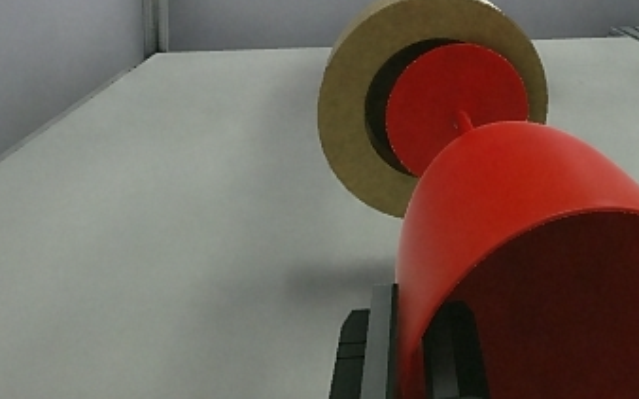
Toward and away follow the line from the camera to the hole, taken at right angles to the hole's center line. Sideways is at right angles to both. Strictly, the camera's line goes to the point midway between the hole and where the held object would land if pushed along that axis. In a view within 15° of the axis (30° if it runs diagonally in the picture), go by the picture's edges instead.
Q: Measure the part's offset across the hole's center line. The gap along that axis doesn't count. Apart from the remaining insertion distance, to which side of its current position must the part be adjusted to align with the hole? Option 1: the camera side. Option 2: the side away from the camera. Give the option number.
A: 1

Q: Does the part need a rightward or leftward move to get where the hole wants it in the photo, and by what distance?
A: Leftward, 9 mm
